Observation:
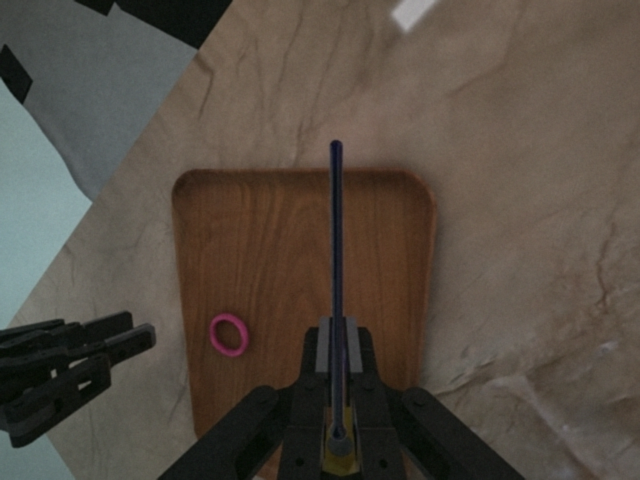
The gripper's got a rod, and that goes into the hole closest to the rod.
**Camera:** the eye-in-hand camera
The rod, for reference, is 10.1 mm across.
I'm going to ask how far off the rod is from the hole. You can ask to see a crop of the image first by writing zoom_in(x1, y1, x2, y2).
zoom_in(290, 360, 410, 480)
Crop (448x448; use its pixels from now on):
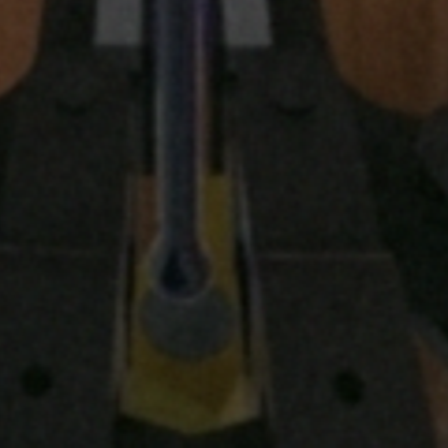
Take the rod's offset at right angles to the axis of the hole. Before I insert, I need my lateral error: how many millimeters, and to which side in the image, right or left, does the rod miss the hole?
1 mm, left
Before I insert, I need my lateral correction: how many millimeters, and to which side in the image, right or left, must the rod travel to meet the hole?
1 mm, right
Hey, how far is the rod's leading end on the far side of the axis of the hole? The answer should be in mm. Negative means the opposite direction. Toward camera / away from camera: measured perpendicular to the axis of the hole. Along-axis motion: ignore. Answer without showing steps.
-9
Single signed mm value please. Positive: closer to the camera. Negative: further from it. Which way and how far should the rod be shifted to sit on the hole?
-9
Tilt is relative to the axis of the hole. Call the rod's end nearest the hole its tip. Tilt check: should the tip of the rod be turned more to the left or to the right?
left
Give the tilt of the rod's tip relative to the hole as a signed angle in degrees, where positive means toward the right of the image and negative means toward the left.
+2°
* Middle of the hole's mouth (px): x=186, y=316
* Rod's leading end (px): x=180, y=288
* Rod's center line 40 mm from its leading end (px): x=178, y=56
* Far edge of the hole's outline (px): x=188, y=278
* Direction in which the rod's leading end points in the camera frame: [0.02, 0.98, 0.21]
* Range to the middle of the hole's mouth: 22.5 cm
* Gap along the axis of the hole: 15 mm
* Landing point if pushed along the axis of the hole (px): x=177, y=367
